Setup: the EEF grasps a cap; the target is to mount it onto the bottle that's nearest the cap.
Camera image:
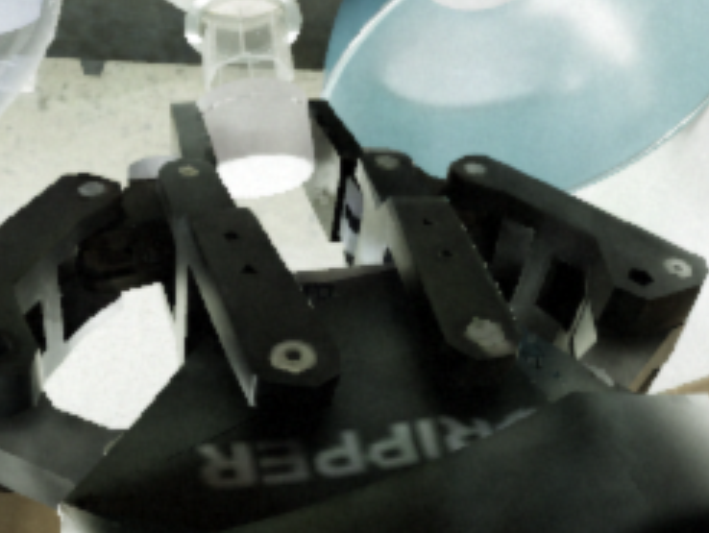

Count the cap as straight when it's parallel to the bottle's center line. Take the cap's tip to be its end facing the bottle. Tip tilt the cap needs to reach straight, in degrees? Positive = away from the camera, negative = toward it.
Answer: +6°

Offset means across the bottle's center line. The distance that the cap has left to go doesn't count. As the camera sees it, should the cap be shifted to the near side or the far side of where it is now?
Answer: the near side

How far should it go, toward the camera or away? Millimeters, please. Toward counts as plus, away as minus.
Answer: +2 mm
